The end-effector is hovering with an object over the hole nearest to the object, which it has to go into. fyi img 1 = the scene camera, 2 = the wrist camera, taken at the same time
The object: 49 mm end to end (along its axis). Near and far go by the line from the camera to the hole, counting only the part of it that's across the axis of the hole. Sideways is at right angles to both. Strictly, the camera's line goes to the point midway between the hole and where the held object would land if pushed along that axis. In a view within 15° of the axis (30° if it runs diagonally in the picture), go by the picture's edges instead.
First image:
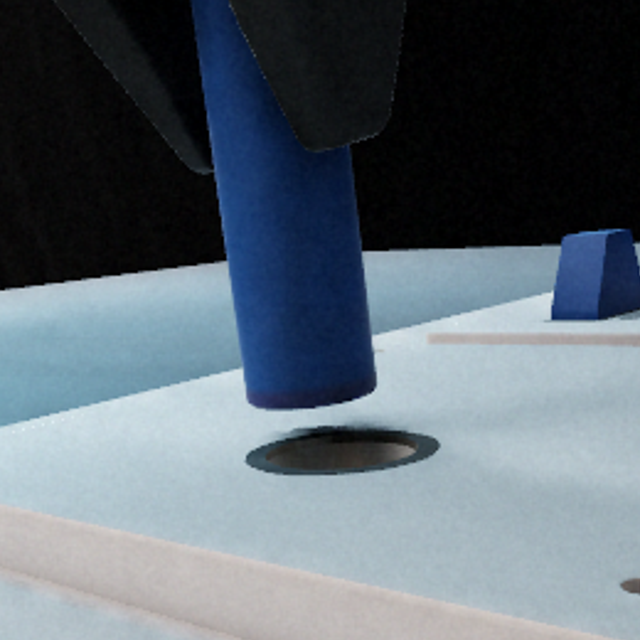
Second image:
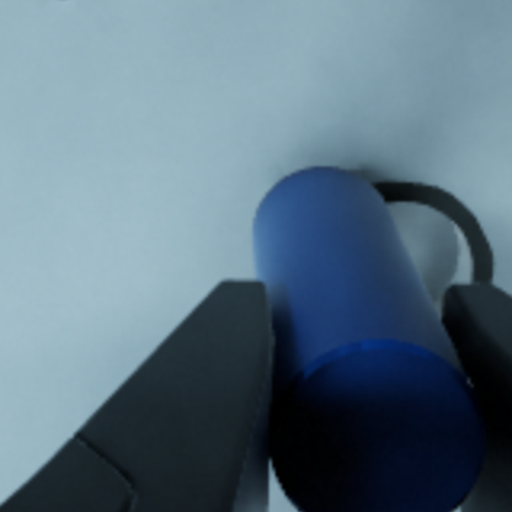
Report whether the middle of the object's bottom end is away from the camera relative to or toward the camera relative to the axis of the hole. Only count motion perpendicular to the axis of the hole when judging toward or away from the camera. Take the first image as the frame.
Away
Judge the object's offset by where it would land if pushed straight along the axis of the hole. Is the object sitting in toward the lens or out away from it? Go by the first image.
out
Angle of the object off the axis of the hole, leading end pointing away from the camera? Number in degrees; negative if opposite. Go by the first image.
1
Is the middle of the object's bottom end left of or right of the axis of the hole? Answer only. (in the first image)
Left
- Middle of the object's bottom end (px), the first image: (312, 396)
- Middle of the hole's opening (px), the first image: (340, 451)
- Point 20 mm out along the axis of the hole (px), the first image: (326, 274)
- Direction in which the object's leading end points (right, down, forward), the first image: [0.15, 0.97, 0.19]
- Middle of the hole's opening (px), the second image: (401, 272)
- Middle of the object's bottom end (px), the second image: (322, 232)
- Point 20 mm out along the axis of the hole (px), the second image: (434, 332)
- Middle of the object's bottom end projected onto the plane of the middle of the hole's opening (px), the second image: (318, 222)
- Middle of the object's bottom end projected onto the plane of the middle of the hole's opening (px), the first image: (315, 432)
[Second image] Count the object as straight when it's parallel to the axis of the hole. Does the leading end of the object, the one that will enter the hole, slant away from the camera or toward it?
toward
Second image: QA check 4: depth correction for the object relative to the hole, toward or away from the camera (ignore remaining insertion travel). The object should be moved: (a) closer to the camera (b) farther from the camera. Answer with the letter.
b
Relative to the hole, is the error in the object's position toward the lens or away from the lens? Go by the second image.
Toward the lens
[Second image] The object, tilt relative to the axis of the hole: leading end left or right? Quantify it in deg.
2° right
